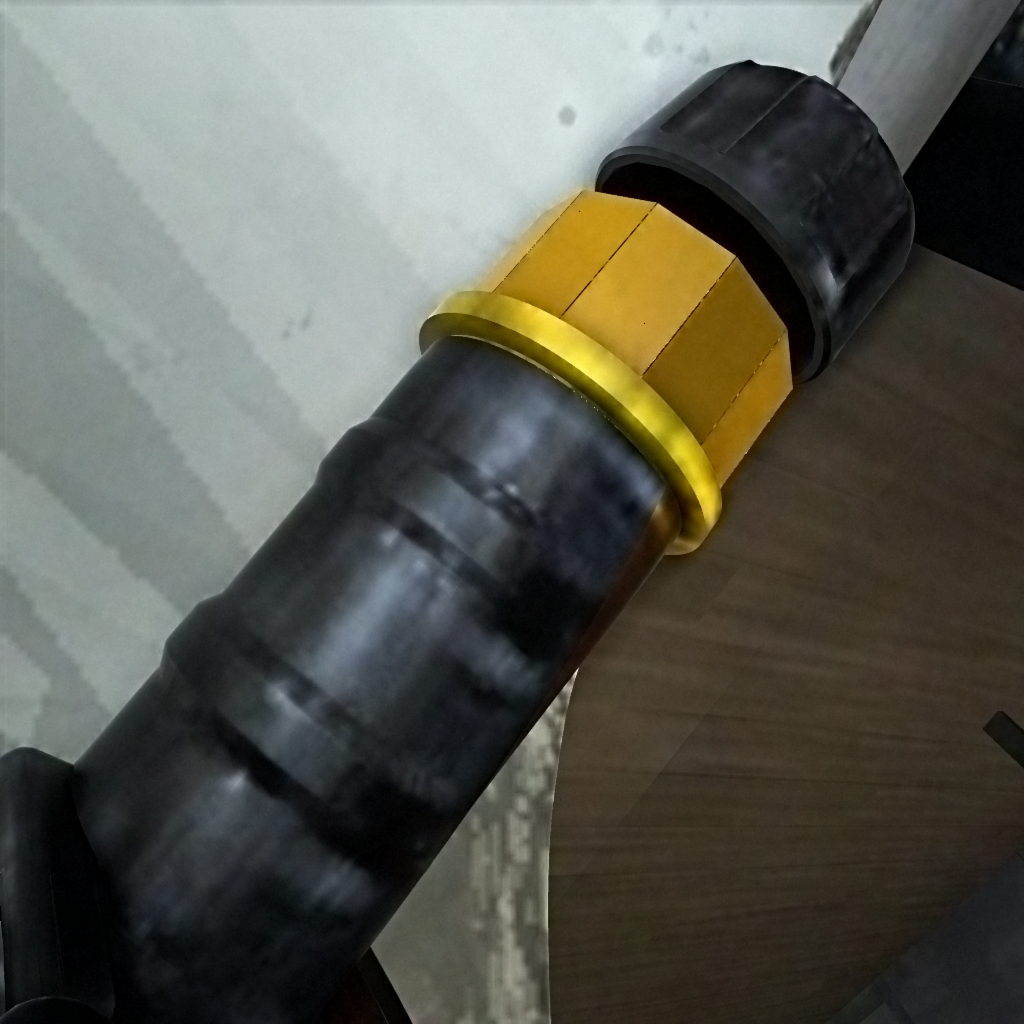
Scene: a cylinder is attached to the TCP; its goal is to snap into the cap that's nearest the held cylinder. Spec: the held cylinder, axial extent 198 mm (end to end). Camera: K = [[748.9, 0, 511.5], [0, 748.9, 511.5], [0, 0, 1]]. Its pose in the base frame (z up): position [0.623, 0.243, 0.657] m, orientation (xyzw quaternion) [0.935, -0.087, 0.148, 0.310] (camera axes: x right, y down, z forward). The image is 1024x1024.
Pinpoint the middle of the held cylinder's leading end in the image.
[654, 319]
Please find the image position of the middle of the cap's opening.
[700, 279]
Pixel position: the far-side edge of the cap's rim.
[664, 316]
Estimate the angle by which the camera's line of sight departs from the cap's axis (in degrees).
65°
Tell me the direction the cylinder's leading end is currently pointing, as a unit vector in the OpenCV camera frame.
[0.61, -0.76, 0.23]
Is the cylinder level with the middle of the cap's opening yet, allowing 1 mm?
no
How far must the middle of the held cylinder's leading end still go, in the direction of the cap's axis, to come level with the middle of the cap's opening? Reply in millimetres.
16.6 mm
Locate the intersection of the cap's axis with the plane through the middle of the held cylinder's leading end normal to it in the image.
[635, 346]
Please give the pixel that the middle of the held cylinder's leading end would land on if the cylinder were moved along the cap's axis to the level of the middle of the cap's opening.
[728, 244]
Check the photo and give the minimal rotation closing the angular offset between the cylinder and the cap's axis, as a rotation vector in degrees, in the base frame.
[6, -10, 2]
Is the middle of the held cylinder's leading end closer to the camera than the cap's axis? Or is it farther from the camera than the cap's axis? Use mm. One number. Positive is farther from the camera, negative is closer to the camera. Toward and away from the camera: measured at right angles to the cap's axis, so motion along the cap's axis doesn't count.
-15.1
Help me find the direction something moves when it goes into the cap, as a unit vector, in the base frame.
[0.85, 0.48, -0.21]
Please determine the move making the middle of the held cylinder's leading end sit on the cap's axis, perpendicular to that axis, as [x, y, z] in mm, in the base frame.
[2.8, -9.7, -11.3]
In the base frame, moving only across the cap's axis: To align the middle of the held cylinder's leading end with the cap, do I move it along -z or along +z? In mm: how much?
-z, 11.3 mm
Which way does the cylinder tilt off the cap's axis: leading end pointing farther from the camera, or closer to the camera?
farther
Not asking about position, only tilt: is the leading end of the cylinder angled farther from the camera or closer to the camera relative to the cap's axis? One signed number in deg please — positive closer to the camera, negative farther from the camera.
-11
